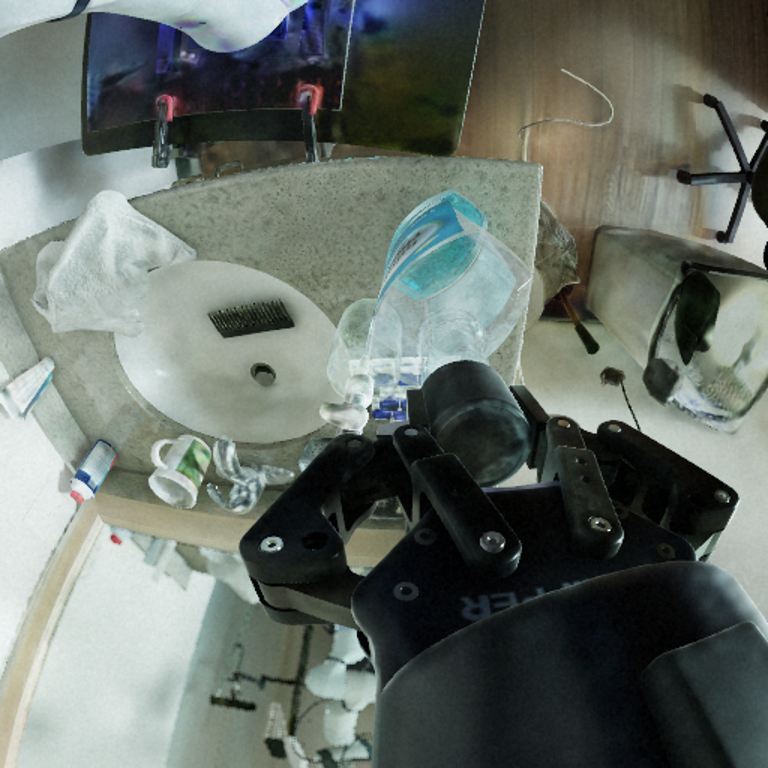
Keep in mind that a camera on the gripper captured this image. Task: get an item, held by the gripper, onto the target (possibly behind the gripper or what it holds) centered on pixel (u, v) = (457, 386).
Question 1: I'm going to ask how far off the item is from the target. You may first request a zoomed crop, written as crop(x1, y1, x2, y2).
crop(370, 240, 600, 470)
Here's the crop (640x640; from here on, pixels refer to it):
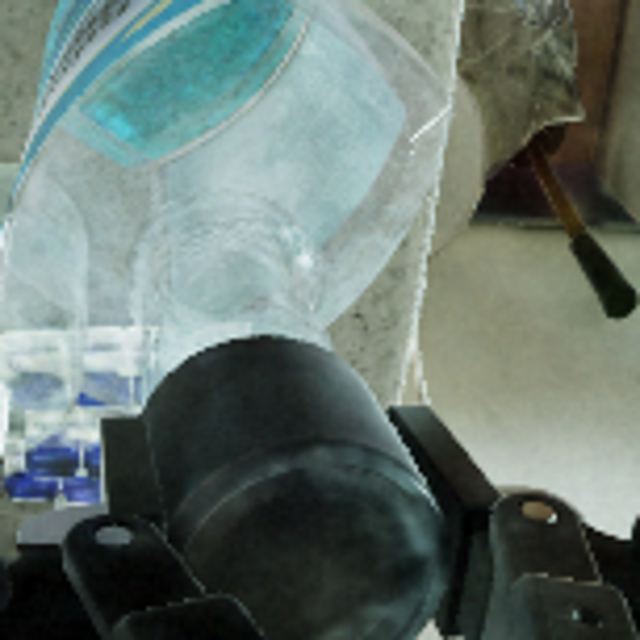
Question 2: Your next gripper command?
Tilt the item's tail end 5.8 degrees left and 15.1 degrees to the far side, pivoting on its leading end. Move the item 1.7 mm left and 2.6 mm to the far side. Then push it straight on.
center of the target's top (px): [243, 407]
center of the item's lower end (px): [259, 451]
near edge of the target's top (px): [230, 328]
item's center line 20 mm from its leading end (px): [280, 506]
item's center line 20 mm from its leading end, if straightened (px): [271, 536]
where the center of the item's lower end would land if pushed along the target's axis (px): [250, 395]
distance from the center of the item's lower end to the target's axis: 3.1 mm
